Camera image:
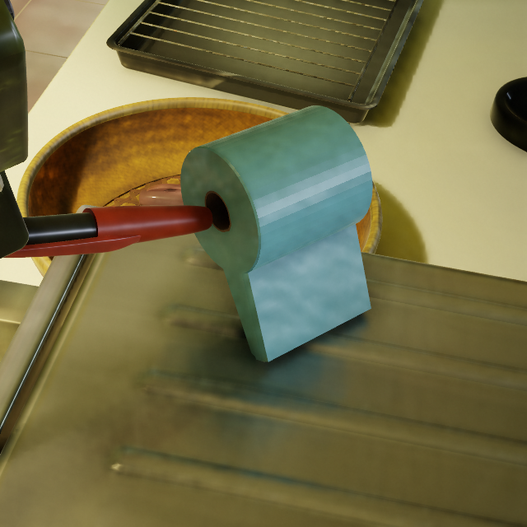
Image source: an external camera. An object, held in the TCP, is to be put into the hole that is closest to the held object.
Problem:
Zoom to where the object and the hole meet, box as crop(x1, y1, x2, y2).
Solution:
crop(80, 140, 280, 340)
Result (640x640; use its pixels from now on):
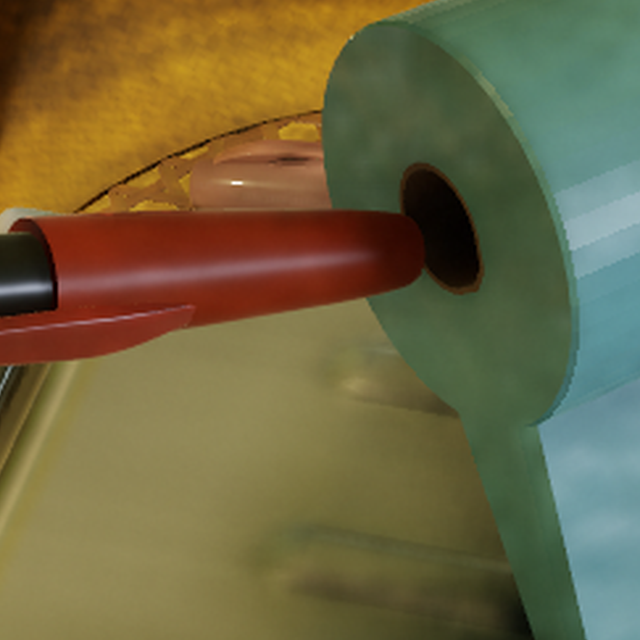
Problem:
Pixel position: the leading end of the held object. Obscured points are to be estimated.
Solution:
(407, 249)
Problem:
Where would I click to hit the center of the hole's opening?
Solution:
(441, 230)
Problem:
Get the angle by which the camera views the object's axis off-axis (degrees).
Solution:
58°
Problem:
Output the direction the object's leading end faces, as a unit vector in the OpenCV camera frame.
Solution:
[0.82, -0.10, 0.57]
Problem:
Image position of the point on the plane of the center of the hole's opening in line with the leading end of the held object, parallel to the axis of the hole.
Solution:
(428, 241)
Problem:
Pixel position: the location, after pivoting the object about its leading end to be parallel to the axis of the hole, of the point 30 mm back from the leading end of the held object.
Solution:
(119, 367)
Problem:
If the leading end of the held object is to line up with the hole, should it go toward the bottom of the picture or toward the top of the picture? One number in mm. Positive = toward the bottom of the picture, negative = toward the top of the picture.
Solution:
-0.4
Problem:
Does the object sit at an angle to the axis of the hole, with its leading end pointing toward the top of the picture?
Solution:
no
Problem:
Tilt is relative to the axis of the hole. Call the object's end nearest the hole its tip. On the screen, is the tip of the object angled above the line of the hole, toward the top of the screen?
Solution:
No
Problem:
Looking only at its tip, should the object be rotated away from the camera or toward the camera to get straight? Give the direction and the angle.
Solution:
Toward the camera, 5°
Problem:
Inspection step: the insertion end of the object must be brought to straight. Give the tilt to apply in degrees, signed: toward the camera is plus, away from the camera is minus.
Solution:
5°
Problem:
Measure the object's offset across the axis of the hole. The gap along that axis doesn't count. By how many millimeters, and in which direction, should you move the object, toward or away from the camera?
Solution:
3.0 mm toward the camera
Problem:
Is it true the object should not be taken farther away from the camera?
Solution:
Yes
